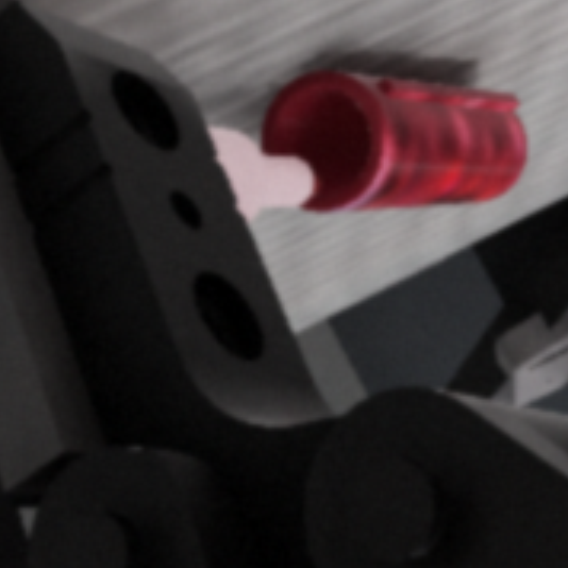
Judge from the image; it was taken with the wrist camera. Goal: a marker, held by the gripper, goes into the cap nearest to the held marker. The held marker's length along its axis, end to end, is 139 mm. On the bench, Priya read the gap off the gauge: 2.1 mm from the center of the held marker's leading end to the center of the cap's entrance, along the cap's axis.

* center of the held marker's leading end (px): (313,182)
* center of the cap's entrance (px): (320,141)
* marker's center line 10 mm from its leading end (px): (268,181)
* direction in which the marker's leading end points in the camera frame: [0.45, 0.00, 0.89]
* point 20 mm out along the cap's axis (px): (228,137)
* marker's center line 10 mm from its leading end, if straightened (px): (268,182)
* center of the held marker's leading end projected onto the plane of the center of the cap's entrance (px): (322,182)
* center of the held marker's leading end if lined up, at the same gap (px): (311,140)
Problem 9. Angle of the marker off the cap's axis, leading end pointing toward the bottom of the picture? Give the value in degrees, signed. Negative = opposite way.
1
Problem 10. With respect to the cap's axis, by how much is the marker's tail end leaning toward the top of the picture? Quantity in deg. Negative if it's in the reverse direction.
1
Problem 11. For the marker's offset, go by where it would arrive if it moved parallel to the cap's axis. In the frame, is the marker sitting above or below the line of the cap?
Below
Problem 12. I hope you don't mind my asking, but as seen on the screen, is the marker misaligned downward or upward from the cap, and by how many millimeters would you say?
Downward, 4.5 mm
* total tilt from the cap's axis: 1°
